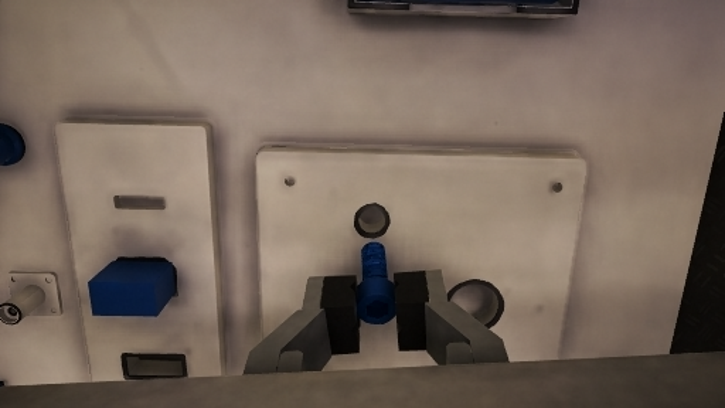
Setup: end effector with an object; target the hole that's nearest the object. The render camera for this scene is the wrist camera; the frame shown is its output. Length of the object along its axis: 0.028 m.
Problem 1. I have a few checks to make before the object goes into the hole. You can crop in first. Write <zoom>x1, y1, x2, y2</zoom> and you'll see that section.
<zoom>300, 190, 450, 340</zoom>
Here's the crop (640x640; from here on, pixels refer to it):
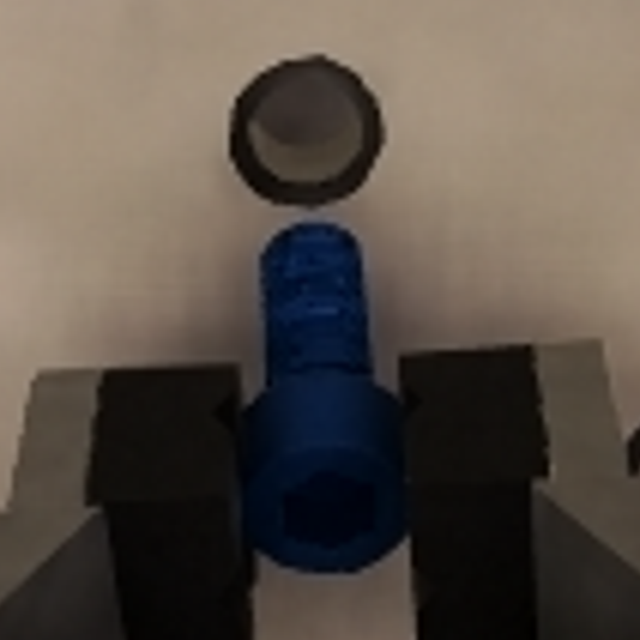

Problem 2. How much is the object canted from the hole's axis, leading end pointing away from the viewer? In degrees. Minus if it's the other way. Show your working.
Leading end at (311, 260)
20 mm back along its center line: (323, 432)
If it were straight, that would be at (318, 365)
The difference has a component of 71.9 px away from the viewer
At about 12.61 px/mm, that's 71.9 / 12.61 = 5.7 mm
Its tail end leans asin(5.7 / 20) = 17° that way, so its leading end points toward the viewer
Answer: -17

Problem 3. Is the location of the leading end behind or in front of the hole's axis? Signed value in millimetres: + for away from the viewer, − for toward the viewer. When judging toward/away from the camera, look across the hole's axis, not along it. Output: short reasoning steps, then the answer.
Leading end at (311, 260), hole at (306, 133)
Gap along the axis ≈ 2.8 mm
Pushed straight in, it lands at (310, 247)
Its miss has a component of 113.8 px away from the viewer
Scale that way ≈ 11.6 px/mm
Offset = 113.8 / 11.6 = 9.8 mm
Answer: 9.8

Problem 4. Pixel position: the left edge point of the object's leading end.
(261, 263)

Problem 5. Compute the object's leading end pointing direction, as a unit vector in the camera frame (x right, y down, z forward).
[-0.02, -0.55, 0.83]
